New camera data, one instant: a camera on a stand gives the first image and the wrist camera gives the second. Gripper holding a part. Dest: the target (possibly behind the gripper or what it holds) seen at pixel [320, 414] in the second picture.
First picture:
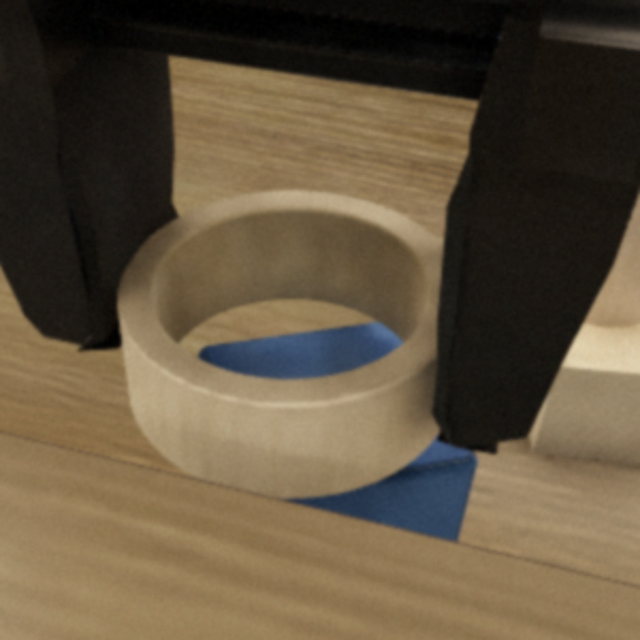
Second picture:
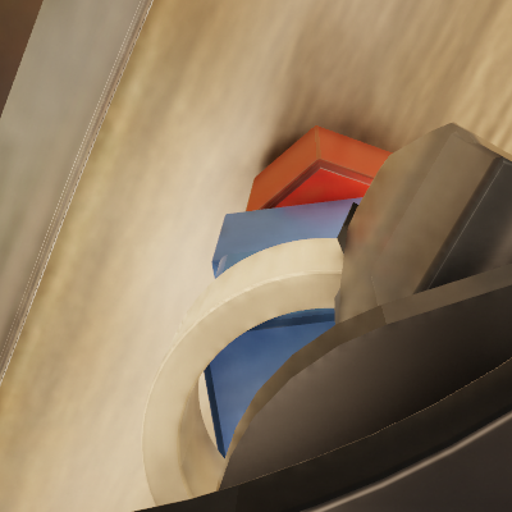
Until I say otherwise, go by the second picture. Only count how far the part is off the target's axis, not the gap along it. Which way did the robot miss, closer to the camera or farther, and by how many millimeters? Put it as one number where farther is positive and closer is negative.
-5.6 mm

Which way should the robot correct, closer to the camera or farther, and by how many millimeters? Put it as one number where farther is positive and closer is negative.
+5.6 mm

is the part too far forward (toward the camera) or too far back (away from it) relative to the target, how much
too far forward, 5.6 mm

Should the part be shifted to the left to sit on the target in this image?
Yes

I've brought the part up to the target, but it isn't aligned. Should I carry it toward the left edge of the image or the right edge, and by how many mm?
The left edge, 0.8 mm

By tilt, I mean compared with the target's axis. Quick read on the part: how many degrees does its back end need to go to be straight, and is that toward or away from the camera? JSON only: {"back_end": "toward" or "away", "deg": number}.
{"back_end": "away", "deg": 4}

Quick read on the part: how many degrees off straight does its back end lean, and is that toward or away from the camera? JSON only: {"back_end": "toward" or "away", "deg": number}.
{"back_end": "toward", "deg": 4}
